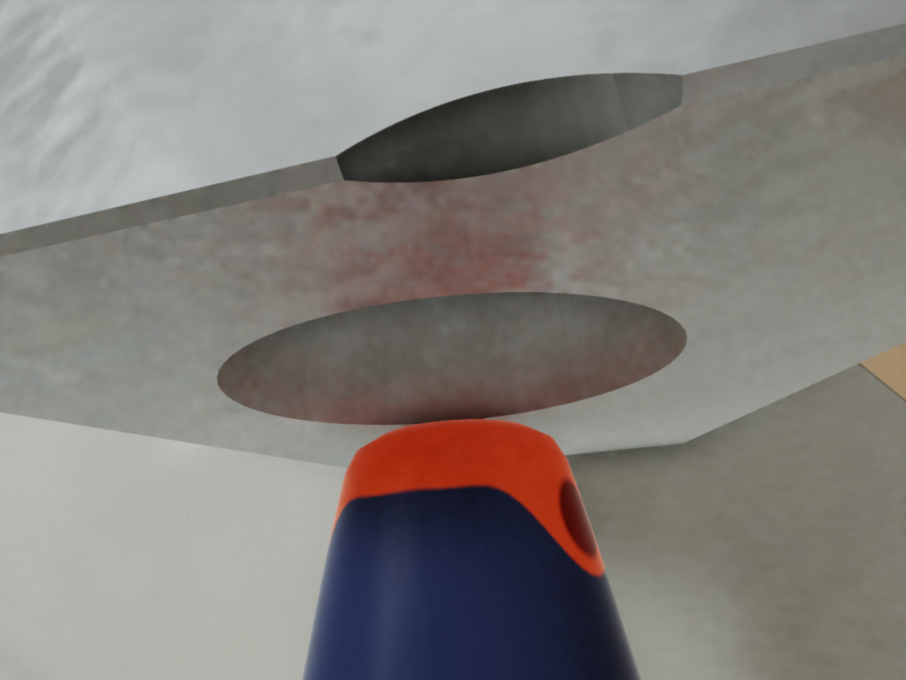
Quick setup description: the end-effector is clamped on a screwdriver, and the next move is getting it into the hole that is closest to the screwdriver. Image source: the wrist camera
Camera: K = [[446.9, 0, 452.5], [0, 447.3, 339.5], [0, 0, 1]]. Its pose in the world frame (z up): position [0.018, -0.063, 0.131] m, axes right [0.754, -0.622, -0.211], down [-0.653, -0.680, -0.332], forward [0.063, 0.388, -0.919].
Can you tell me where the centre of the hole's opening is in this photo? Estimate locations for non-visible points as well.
[451, 384]
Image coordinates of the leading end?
[453, 431]
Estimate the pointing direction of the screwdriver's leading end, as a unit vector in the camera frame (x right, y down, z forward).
[-0.06, -0.91, 0.42]
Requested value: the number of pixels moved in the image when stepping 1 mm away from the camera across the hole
2.6
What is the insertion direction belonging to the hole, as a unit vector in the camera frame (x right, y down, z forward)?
[-0.08, -0.93, 0.35]
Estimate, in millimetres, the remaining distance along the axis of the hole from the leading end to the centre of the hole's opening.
2 mm
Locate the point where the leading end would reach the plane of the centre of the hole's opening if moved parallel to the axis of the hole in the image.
[452, 415]
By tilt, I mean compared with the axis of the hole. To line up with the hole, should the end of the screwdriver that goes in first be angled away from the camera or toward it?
toward
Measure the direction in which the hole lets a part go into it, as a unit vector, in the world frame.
[0.57, 0.82, 0.00]
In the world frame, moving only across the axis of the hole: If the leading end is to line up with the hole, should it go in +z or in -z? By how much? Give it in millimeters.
+z, 15 mm
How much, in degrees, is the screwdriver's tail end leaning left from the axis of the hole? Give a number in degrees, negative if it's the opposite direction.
+1
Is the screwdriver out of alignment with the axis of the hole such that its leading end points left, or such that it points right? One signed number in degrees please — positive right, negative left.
+1
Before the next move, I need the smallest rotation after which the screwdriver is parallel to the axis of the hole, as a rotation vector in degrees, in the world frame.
[3, -2, 0]
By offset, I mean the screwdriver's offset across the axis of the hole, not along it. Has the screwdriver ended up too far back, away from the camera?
Yes
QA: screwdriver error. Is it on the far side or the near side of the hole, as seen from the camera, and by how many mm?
Far side, 16 mm
